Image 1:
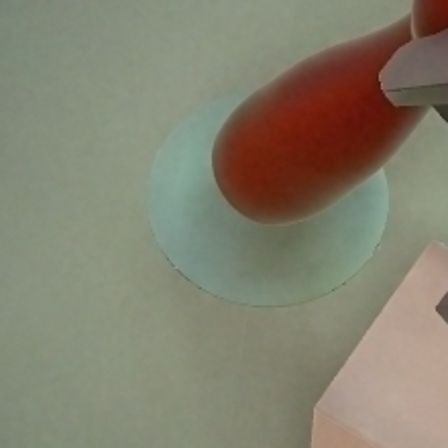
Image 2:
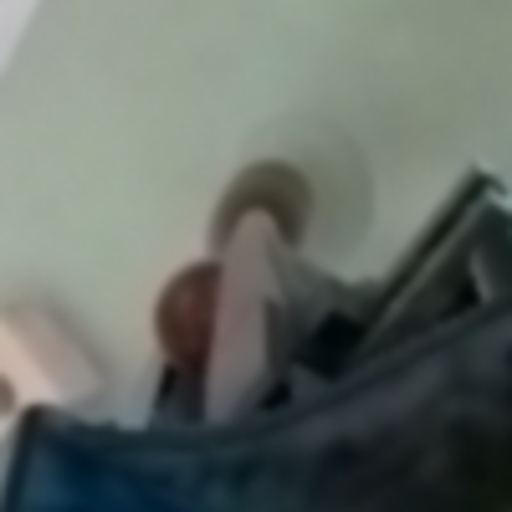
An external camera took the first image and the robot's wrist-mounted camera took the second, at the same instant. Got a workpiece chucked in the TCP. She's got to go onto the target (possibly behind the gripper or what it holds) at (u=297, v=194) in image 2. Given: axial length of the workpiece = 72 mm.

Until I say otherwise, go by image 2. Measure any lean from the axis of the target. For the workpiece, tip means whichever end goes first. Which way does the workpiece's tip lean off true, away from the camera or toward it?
Away
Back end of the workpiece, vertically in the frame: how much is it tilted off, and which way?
14.0°, down
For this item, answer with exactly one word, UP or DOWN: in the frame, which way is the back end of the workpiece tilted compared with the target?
DOWN
